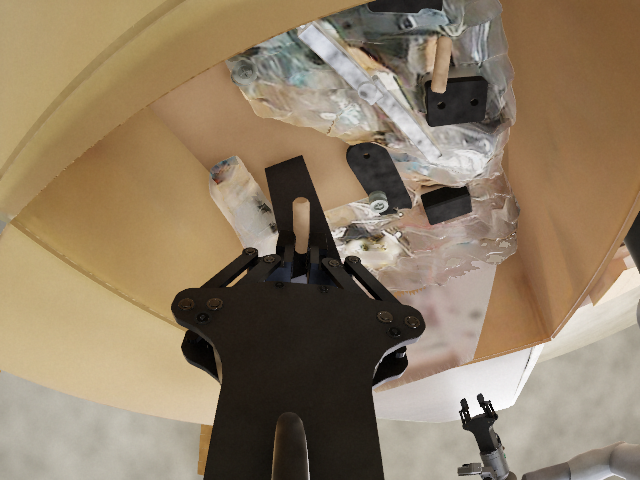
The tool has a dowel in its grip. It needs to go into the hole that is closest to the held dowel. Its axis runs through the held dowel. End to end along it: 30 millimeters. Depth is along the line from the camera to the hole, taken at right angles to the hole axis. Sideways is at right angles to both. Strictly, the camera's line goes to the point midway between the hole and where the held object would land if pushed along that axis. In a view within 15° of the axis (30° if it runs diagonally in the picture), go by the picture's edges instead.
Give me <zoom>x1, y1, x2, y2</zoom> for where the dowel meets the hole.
<zoom>270, 190, 370, 290</zoom>
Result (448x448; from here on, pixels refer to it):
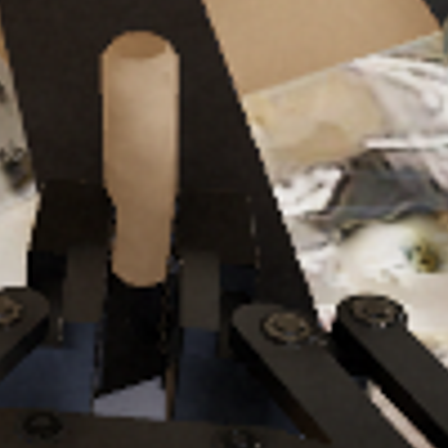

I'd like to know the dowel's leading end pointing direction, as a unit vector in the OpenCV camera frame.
[-0.02, 0.80, 0.60]

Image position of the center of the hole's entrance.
[162, 314]

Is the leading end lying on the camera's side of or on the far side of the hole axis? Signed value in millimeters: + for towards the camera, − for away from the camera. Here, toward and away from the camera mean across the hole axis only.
-0.5

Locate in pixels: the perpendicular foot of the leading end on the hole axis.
[142, 273]

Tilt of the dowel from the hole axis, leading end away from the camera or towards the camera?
Towards

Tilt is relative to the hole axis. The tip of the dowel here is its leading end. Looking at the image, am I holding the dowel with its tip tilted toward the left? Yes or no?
Yes

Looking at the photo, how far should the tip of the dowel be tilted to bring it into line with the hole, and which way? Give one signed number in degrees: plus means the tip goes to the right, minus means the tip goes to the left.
19°

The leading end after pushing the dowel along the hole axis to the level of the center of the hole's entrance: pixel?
[162, 311]

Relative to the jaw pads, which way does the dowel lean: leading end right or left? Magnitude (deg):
Right, 4 deg

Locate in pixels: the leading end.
[142, 269]

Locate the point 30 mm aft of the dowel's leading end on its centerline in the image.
[138, 45]
